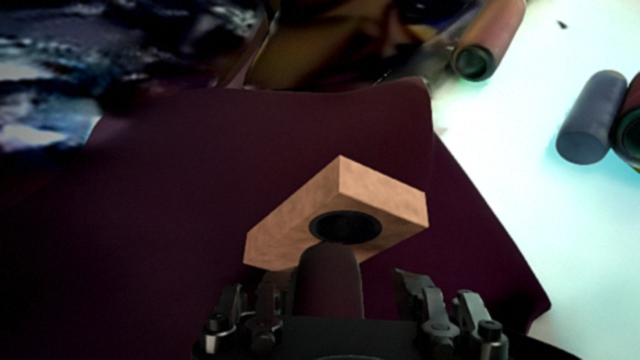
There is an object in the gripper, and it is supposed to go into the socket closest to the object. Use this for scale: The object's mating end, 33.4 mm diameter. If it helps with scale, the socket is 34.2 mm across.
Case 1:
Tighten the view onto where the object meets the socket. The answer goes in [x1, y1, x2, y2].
[210, 140, 420, 350]
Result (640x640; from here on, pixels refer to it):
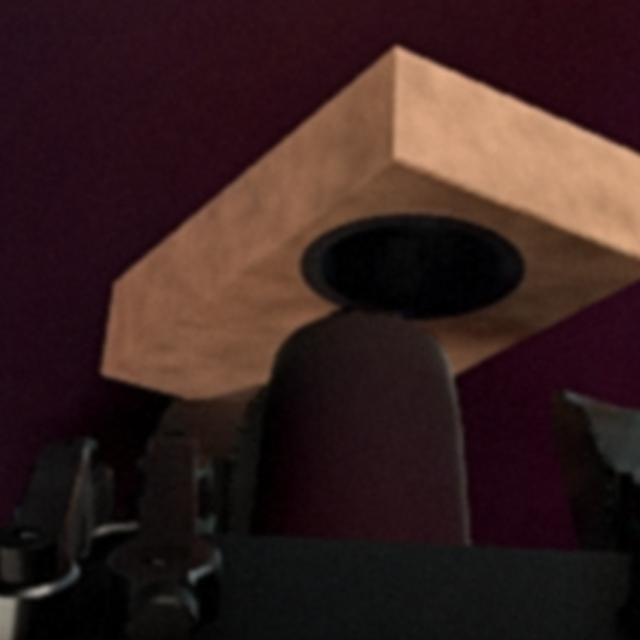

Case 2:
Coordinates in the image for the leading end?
[363, 337]

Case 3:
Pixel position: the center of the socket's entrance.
[411, 270]

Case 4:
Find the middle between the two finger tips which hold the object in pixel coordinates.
[412, 403]

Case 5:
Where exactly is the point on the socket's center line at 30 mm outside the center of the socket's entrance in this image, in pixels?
[411, 426]

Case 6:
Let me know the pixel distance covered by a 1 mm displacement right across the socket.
5.4

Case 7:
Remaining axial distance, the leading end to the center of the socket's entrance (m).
0.0109 m

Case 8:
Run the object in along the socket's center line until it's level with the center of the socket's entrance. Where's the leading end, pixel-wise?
[365, 284]

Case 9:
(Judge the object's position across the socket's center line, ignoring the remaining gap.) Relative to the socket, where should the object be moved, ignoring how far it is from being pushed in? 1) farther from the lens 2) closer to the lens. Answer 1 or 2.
2

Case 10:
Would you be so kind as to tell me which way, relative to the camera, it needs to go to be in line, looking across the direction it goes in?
Toward the camera

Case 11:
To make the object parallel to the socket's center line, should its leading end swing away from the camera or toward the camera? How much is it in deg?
Toward, 18 deg

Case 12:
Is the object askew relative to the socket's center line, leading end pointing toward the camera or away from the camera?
Away

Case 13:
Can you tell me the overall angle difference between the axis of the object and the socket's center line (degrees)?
18 deg
